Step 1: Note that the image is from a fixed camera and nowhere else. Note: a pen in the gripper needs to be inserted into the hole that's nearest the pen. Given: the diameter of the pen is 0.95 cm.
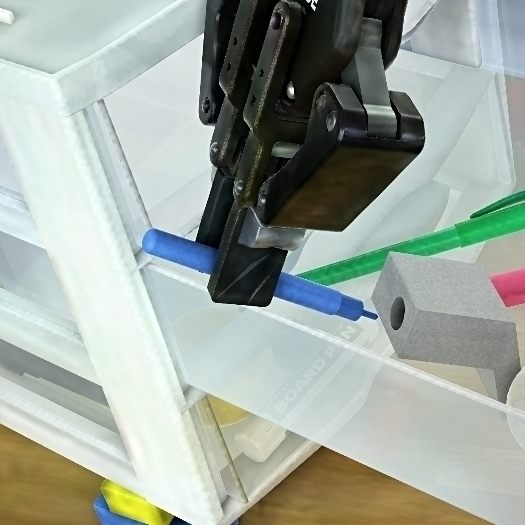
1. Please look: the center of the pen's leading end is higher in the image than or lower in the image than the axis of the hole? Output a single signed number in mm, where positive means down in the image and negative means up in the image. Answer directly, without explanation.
2.5
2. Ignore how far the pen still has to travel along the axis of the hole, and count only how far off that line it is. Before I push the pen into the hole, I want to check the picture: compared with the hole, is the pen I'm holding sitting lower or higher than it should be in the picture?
lower
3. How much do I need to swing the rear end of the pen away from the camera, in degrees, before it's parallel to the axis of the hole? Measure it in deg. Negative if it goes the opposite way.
12.7
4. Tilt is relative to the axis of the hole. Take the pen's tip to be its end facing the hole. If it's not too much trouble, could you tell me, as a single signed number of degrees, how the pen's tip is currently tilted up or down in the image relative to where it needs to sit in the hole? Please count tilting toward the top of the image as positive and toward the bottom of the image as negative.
-9.2°
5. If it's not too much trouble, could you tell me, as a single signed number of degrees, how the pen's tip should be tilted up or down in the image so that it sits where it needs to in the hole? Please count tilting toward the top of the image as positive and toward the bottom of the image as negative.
+9.2°
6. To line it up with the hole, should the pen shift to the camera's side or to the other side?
the camera's side
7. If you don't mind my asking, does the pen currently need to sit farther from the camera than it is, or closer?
closer
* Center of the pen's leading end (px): (377, 317)
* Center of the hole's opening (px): (397, 313)
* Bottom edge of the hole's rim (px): (395, 330)
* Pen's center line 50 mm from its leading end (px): (265, 279)
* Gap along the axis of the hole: 7.2 mm
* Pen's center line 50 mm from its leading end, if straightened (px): (248, 300)
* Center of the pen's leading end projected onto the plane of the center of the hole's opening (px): (395, 319)
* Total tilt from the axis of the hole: 15.7°
